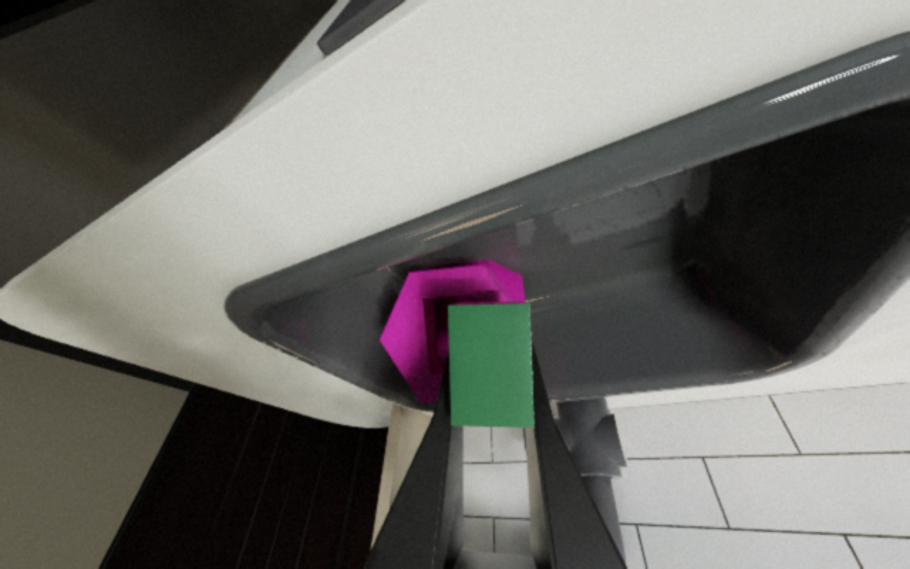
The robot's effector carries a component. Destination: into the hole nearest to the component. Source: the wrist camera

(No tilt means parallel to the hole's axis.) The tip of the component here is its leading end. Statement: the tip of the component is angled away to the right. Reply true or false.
false
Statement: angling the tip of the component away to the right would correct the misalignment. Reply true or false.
true
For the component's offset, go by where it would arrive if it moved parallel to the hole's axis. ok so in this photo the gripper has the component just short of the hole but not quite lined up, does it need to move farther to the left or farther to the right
farther to the left
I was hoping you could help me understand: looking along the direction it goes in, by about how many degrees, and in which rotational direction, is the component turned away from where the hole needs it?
4° clockwise
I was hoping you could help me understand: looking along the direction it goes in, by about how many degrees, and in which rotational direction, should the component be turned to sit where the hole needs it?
4° counterclockwise
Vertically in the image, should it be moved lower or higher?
Higher
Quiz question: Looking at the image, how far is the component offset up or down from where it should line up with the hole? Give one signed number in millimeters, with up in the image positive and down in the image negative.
-1.5 mm
